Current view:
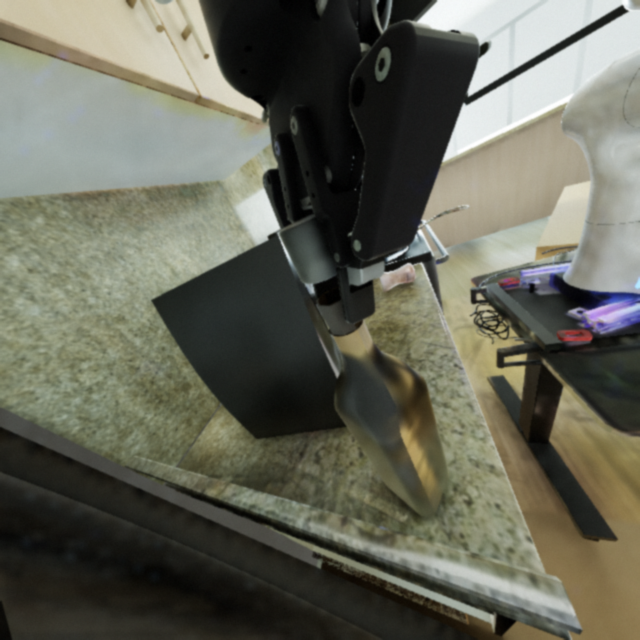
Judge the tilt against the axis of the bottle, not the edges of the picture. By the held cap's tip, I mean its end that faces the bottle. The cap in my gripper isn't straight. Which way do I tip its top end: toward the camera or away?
Away from the camera.

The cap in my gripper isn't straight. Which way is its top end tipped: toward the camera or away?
Toward the camera.

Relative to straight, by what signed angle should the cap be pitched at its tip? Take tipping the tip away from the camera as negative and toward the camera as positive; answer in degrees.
+3°

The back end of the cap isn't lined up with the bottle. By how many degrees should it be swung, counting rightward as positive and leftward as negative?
-3°

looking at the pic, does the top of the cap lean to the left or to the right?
right

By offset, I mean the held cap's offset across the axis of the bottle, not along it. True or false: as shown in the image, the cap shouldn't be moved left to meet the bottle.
False
